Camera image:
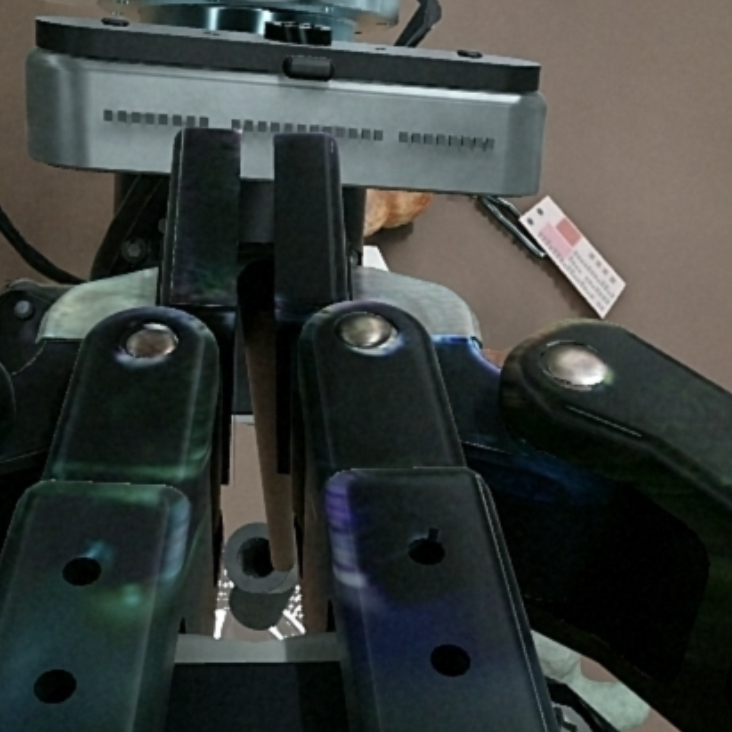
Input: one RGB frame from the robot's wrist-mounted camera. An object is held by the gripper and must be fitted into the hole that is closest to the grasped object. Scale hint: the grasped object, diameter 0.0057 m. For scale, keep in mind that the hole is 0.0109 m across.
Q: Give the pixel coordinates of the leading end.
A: (283, 560)

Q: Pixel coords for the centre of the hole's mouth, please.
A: (257, 557)

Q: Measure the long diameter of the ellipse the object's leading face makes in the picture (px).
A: 24

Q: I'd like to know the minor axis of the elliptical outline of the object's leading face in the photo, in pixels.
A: 24

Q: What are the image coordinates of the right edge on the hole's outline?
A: (278, 557)

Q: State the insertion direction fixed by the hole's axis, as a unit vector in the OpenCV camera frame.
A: [0.06, 0.19, 0.98]

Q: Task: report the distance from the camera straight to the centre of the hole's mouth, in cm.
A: 33.8 cm

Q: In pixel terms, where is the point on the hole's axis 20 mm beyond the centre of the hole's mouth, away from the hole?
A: (248, 555)

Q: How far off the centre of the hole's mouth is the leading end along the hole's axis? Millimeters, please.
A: Can't tell exactly when looking along the axis: probably 0 to 34 mm. A side view would help.

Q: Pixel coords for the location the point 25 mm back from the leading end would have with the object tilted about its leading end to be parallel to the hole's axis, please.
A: (272, 557)

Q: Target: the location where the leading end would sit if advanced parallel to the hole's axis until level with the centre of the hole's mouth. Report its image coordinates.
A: (294, 563)

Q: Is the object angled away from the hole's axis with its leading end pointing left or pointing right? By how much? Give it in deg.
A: 5° left

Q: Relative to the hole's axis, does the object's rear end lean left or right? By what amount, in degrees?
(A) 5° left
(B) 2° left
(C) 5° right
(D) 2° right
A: C

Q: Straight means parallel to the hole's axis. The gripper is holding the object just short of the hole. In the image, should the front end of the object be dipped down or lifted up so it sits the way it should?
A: up

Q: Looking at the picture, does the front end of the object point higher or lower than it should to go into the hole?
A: lower

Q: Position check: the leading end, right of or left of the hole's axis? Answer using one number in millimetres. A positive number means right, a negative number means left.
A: 9.8

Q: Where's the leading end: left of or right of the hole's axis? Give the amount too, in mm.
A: 9.8 mm right
